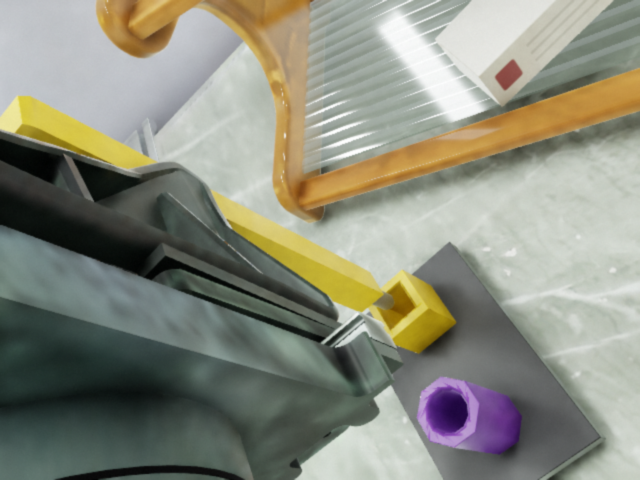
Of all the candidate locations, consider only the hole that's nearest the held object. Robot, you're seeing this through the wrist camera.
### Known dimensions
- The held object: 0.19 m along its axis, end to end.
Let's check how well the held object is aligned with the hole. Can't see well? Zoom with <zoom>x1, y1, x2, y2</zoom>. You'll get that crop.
<zoom>330, 270, 430, 370</zoom>
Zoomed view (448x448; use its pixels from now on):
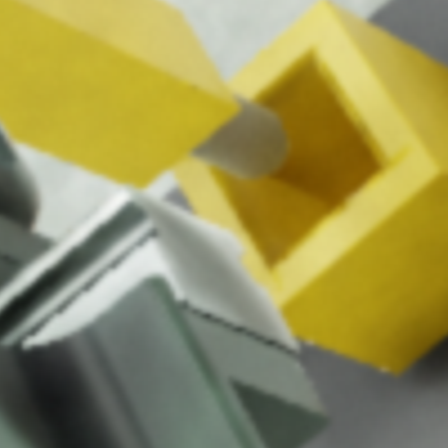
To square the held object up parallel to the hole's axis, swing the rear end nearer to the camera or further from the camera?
further
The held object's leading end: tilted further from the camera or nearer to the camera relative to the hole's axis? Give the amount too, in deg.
further, 2 degrees
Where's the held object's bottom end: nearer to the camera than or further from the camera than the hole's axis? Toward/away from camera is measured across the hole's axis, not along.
further
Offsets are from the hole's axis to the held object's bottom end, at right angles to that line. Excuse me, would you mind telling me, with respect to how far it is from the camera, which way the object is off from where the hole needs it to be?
Too far from the camera
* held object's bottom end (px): (266, 149)
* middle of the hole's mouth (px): (292, 157)
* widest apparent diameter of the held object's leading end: 63 px
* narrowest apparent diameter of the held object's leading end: 53 px
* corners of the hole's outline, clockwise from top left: (201, 148), (312, 51), (387, 166), (271, 265)
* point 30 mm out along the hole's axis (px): (138, 84)
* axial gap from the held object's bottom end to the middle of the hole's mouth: 1.2 mm
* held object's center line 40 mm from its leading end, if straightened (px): (53, 48)
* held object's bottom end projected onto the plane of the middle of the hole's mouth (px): (272, 152)
